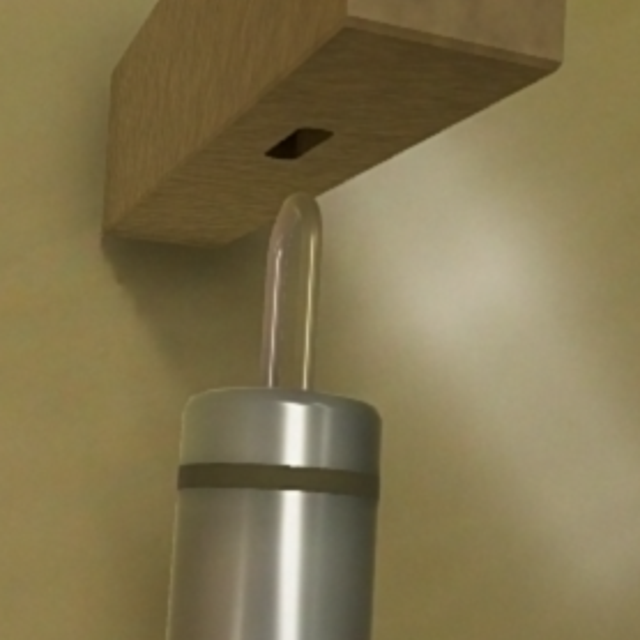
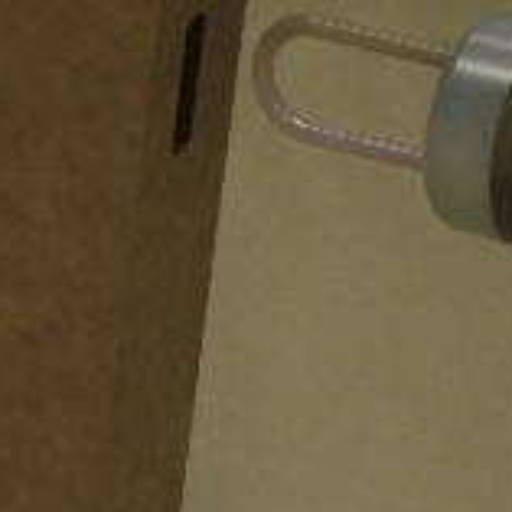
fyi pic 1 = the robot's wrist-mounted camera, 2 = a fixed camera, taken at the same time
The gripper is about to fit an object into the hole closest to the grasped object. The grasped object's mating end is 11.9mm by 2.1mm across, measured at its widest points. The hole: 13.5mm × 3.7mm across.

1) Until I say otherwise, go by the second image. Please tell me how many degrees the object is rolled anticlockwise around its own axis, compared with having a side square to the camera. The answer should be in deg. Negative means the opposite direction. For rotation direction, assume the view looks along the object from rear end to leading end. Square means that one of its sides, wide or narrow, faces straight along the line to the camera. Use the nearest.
+24.8

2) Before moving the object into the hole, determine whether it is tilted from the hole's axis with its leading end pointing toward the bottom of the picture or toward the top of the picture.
Down

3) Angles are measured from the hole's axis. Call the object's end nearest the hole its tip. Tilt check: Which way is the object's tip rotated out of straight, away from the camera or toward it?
The tip is rotated 4.4° away from the camera.

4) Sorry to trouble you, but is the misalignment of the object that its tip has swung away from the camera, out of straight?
Yes

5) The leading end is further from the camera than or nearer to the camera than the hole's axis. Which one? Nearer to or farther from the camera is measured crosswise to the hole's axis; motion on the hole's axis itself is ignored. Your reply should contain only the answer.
Nearer
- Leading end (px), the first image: (297, 194)
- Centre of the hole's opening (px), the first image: (297, 144)
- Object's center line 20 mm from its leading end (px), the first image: (284, 394)
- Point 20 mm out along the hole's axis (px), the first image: (286, 338)
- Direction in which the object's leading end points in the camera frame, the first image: [0.05, -0.99, 0.14]
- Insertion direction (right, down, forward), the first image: [0.05, -1.00, 0.04]
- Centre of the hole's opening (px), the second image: (188, 84)
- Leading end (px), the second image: (251, 65)
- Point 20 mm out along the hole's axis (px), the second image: (396, 151)
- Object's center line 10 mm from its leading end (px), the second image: (355, 90)
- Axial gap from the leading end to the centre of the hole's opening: 6.2 mm
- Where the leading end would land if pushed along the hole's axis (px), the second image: (187, 44)
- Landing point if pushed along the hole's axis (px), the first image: (300, 132)
